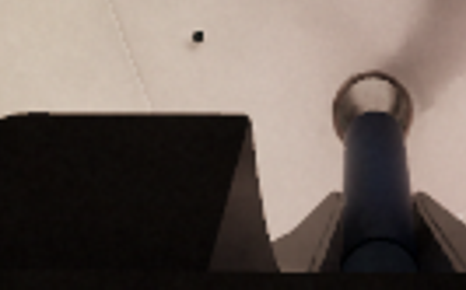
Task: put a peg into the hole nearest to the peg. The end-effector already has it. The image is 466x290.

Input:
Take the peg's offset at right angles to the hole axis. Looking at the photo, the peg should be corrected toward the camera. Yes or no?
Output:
Yes
